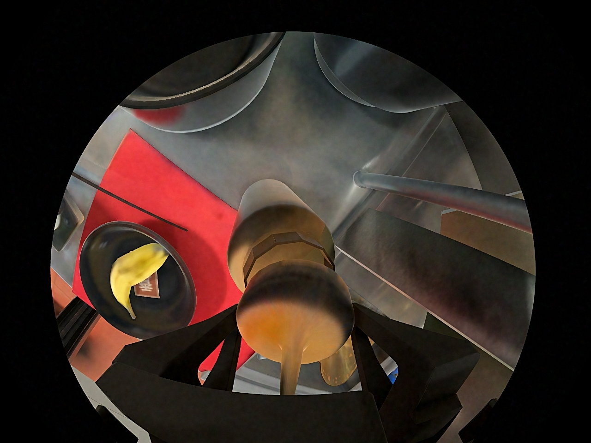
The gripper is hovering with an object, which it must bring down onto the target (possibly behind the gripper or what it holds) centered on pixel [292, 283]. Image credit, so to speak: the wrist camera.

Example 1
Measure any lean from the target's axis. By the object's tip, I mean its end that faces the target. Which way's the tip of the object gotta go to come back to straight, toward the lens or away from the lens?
Toward
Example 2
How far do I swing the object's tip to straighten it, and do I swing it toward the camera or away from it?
5.1°, toward the camera
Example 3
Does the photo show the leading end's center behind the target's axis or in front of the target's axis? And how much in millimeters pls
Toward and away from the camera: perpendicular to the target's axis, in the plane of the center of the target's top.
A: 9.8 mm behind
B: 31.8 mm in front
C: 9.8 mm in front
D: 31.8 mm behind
A
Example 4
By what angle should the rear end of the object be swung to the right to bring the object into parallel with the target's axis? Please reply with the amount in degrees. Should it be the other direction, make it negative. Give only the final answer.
13.9
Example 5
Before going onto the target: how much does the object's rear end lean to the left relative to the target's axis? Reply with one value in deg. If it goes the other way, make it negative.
13.9
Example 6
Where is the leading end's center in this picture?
(297, 307)
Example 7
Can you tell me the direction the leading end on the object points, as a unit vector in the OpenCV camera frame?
[0.01, -0.26, 0.97]
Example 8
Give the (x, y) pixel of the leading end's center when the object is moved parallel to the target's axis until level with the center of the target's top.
(293, 298)
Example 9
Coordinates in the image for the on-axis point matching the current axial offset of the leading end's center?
(296, 293)
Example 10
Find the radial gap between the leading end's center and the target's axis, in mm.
10.3
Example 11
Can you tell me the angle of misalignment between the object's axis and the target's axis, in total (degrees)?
14.8
